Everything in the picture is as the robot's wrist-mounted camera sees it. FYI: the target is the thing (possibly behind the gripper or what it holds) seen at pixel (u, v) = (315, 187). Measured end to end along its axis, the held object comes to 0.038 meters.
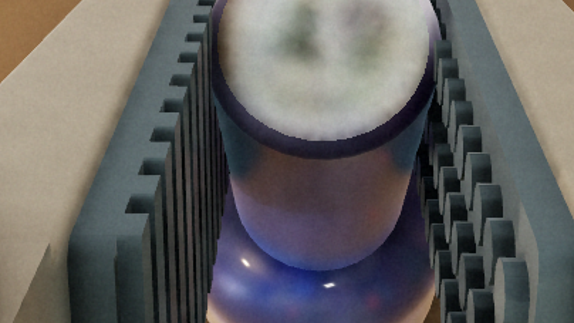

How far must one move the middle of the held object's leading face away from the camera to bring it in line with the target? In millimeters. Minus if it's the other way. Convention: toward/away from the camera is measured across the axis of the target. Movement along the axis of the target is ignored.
0
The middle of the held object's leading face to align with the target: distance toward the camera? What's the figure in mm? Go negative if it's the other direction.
0
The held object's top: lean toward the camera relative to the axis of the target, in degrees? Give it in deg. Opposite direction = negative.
1
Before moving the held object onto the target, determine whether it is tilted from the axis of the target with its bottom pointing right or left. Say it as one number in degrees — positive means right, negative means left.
0
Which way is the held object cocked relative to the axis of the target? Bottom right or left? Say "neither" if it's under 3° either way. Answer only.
neither
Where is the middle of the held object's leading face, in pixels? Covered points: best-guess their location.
(319, 189)
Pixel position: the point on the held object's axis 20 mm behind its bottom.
(320, 123)
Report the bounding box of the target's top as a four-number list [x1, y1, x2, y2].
[224, 103, 406, 277]
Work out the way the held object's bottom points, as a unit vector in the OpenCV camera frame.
[0.01, 0.32, 0.95]
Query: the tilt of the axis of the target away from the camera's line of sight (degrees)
17°
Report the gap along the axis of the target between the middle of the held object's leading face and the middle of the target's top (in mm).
1 mm
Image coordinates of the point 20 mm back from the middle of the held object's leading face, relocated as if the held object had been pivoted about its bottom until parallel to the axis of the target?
(319, 118)
